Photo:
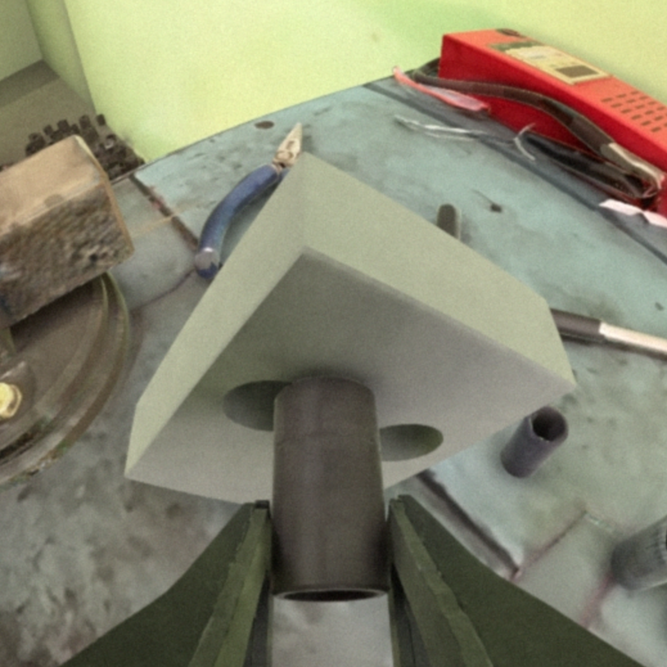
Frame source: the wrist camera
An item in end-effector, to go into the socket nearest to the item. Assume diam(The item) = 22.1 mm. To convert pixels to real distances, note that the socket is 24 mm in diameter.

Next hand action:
Move the item 11.8 mm left and 5.9 mm to the far side. Then slide it straight in.
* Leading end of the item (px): (325, 400)
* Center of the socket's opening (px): (272, 408)
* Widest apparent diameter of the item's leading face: 101 px
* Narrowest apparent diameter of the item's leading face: 51 px
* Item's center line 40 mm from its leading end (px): (330, 584)
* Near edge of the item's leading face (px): (327, 372)
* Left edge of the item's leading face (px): (274, 400)
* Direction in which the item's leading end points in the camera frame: [-0.02, -0.82, 0.58]
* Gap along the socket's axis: 1.2 mm
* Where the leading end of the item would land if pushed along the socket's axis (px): (325, 395)
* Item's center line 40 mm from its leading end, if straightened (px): (330, 584)
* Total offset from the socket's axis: 13.2 mm
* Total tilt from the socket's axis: 0°
